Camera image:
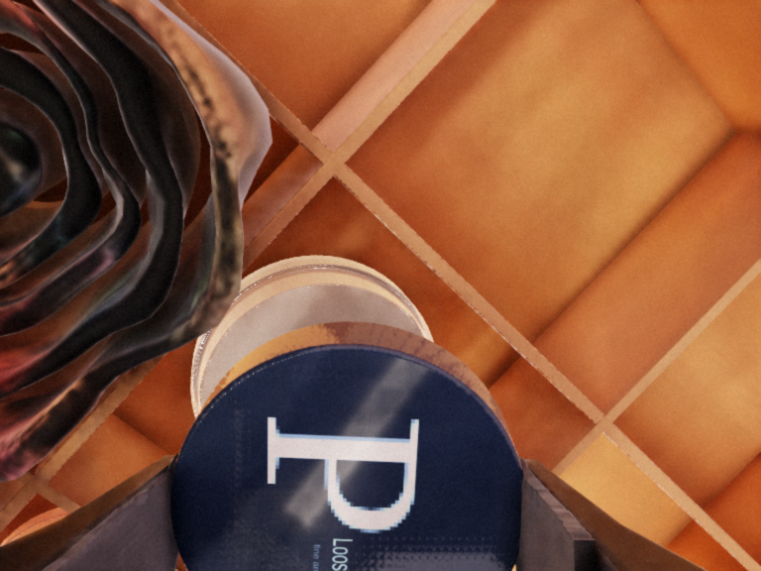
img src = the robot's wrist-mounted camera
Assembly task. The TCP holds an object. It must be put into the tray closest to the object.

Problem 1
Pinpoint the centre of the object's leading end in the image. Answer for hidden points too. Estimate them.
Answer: (351, 477)

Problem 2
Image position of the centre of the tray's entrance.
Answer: (340, 452)

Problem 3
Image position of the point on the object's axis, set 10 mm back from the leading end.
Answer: (349, 503)

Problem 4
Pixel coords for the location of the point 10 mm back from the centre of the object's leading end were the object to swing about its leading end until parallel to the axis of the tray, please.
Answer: (360, 504)

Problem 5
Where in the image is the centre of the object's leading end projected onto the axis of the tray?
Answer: (346, 471)

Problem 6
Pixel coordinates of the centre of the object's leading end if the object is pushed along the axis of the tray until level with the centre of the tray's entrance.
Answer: (345, 457)

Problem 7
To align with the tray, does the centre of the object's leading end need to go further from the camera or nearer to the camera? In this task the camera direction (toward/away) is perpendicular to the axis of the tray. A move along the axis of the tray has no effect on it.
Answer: nearer

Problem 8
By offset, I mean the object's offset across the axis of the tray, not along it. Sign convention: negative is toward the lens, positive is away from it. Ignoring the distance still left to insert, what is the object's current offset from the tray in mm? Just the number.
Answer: 1

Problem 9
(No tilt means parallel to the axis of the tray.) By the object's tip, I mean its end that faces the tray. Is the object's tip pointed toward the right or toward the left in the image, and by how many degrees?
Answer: Toward the right, 11°

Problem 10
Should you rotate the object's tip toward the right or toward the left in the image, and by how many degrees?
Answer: Toward the left, 11°

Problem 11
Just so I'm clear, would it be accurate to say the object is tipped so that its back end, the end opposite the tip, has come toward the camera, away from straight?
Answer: Yes

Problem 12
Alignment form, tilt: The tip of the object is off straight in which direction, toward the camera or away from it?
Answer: The tip is off straight by 5° away from the camera.

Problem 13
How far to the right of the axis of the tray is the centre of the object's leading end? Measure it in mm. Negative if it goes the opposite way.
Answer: 1

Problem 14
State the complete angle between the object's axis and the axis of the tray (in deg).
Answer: 12
